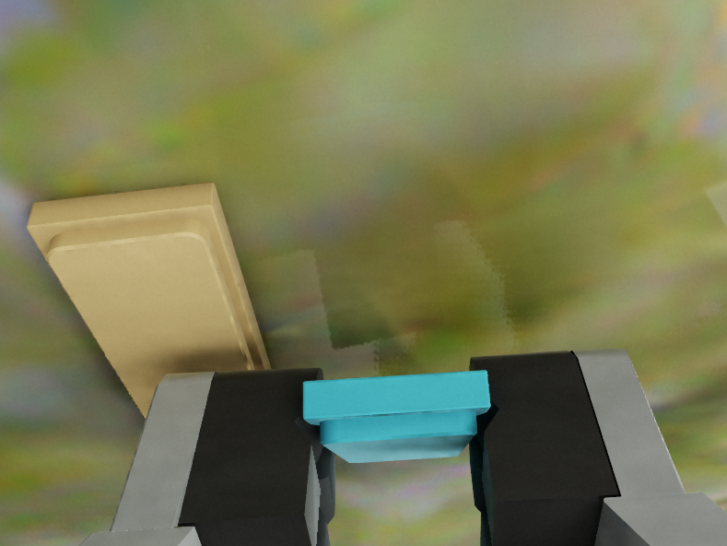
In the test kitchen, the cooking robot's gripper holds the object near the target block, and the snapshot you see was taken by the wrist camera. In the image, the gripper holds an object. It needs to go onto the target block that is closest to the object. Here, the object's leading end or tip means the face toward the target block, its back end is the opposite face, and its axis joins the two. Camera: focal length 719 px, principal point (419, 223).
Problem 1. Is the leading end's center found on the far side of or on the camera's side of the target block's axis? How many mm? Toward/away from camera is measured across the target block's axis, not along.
3.0 mm to the camera's side

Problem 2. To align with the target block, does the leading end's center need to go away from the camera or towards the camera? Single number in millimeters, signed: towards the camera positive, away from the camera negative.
-3.0

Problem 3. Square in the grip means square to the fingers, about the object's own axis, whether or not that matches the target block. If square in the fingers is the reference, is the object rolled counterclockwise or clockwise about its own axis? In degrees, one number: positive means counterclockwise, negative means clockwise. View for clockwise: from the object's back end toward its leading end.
0

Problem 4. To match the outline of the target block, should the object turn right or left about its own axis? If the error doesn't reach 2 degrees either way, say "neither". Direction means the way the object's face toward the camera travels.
neither

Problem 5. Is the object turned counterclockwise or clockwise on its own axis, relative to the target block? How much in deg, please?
1 degree counterclockwise

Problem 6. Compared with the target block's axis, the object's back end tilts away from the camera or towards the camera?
Away

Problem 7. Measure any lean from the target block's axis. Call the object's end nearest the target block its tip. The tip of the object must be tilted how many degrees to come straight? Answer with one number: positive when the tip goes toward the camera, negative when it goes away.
-21°

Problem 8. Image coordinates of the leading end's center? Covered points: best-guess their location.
(399, 400)

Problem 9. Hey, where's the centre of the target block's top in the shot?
(187, 378)

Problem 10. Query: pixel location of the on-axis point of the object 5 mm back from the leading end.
(401, 450)

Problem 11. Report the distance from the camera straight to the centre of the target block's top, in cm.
8.4 cm

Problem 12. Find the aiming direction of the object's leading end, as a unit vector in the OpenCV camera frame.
[-0.06, -0.93, 0.37]

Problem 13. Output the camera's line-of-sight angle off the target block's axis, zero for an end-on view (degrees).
59

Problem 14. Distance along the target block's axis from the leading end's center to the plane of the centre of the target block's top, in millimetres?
6.6 mm

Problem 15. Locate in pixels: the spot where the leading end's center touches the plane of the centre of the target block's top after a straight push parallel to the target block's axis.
(391, 348)

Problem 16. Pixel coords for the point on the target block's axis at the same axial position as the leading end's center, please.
(183, 434)
